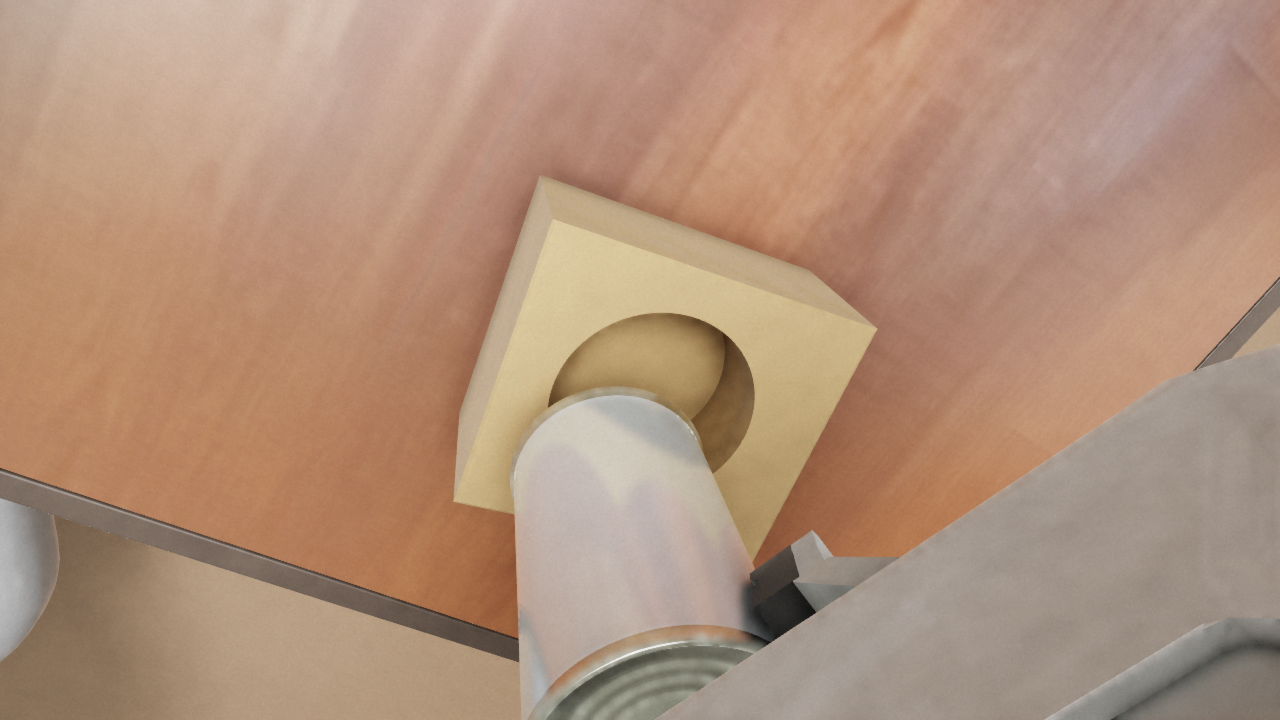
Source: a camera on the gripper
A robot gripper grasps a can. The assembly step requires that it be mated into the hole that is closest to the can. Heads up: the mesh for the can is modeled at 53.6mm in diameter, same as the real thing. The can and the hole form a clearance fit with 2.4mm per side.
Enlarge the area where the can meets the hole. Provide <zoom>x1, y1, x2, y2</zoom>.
<zoom>250, 10, 960, 720</zoom>
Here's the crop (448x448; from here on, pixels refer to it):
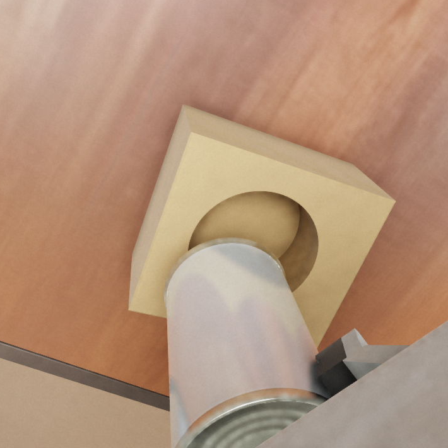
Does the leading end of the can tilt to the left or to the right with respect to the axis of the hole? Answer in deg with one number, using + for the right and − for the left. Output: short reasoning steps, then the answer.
Leading end at [226, 291]
50 mm back along its center line: [244, 371]
If it were straight, that would be at [246, 371]
The difference has a component of 1.6 px to the left
At about 2.91 px/mm, that's 1.6 / 2.91 = 0.5 mm
Its back end leans asin(0.5 / 50) = 1° that way, so its leading end points to the right
Final answer: 1
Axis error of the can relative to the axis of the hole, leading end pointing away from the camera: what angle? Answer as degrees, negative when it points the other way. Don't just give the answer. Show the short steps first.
If it were straight, the can would be seen about 34° from end-on
It's seen about 35° from end-on
Its back end leans 35 - 34 = 1° further from the camera, so its leading end points nearer to the camera
Final answer: -1
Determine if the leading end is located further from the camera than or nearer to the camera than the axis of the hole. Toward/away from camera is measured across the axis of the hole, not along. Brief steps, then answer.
Leading end at [226, 291], hole at [254, 252]
Gap along the axis ≈ 5.9 mm
Pushed straight in, it lands at [224, 283]
Its miss has a component of 20.1 px further from the camera
Scale that way ≈ 1.91 px/mm
Offset = 20.1 / 1.91 = 10.5 mm
Final answer: Further
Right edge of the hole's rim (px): [317, 232]
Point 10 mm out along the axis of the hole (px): [259, 264]
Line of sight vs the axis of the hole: 31°
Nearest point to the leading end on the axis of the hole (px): [257, 259]
